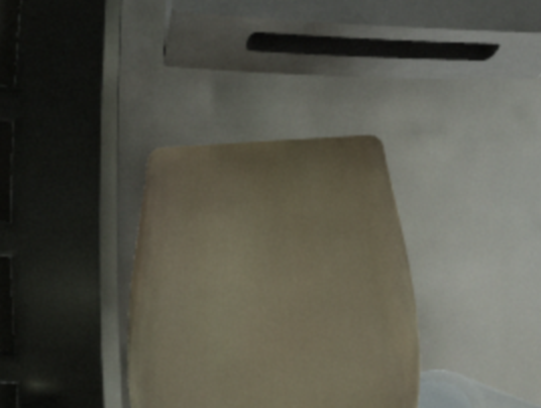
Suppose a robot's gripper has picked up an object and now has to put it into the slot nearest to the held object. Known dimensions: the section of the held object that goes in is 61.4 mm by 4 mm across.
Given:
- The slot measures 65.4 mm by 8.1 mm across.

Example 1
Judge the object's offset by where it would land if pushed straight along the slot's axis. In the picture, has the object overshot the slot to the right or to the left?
It has overshot to the left.
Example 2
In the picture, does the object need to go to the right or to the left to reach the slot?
It needs to go to the right.
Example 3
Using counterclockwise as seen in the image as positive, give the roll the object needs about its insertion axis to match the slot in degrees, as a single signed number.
-15
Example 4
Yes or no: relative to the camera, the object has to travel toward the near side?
Yes
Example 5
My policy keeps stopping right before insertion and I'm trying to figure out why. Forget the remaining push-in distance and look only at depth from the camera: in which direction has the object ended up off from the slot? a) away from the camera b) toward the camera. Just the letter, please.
a
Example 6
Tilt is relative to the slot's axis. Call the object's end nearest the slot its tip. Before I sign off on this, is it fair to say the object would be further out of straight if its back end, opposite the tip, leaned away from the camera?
No
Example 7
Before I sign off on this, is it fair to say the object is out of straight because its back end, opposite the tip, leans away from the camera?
No
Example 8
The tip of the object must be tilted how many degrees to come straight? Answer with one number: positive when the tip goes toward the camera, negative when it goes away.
+12°
